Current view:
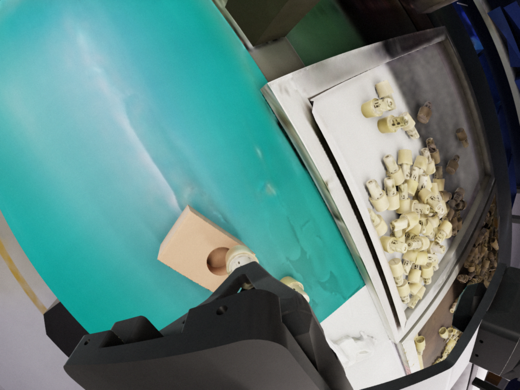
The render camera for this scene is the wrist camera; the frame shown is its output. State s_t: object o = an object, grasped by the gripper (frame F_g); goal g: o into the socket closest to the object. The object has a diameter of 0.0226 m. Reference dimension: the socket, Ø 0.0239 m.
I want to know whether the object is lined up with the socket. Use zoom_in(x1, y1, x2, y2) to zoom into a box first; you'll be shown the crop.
zoom_in(190, 190, 290, 290)
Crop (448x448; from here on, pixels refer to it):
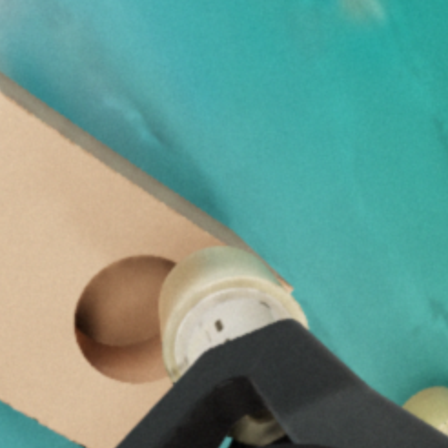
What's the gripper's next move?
Swing the object's rear end 6 degrees right and 2 degrees up in the image, pivoting on its leading end. Move the object 11 mm left and 6 mm down in the image. Then push it straight in.
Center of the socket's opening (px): (141, 320)
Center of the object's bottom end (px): (217, 302)
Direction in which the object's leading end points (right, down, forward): [-0.23, -0.11, 0.97]
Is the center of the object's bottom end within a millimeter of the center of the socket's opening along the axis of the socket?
No
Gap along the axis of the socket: 10 mm
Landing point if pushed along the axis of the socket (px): (203, 283)
